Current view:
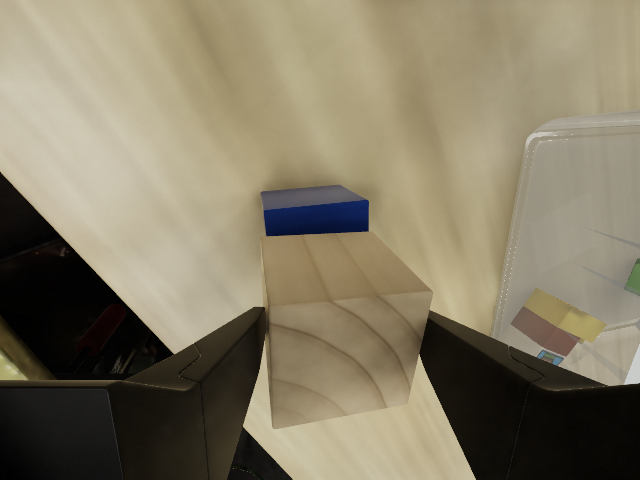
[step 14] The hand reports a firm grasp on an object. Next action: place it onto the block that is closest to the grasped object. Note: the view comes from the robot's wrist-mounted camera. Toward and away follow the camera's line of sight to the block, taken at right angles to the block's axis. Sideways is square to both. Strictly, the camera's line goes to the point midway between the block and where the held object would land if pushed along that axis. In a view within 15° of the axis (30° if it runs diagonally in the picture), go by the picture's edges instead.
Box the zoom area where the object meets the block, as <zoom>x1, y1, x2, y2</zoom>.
<zoom>180, 120, 450, 390</zoom>
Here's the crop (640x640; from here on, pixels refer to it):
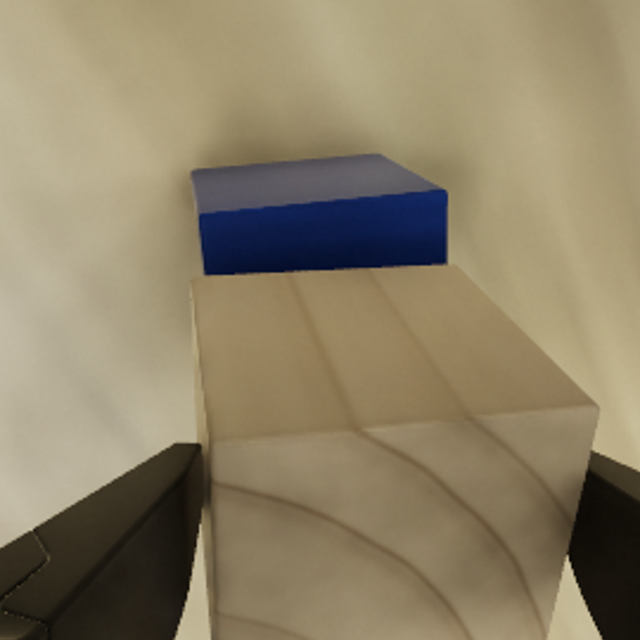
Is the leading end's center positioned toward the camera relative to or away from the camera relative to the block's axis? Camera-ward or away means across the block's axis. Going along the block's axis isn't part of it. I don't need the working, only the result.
Away
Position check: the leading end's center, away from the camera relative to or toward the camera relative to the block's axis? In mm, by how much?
6.9 mm away
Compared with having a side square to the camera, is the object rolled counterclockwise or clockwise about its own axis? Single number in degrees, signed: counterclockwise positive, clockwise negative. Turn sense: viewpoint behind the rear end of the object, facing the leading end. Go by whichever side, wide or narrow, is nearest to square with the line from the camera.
-21
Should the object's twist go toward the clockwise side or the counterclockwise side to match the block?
counterclockwise
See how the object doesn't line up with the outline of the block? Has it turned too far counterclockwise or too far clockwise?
clockwise
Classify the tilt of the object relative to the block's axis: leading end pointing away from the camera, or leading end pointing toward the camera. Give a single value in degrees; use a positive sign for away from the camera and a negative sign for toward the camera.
-5
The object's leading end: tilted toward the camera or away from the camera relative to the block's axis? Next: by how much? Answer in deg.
5° toward
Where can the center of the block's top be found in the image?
[334, 320]
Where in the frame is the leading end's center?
[324, 385]
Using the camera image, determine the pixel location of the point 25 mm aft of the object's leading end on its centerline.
[355, 463]
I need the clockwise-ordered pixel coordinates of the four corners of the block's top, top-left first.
[196, 213], [450, 188], [449, 409], [223, 446]
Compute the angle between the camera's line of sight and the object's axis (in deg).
35
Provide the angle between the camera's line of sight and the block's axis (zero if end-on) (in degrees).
25
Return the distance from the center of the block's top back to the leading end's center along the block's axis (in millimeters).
10.5
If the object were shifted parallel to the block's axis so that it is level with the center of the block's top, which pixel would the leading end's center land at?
[314, 363]
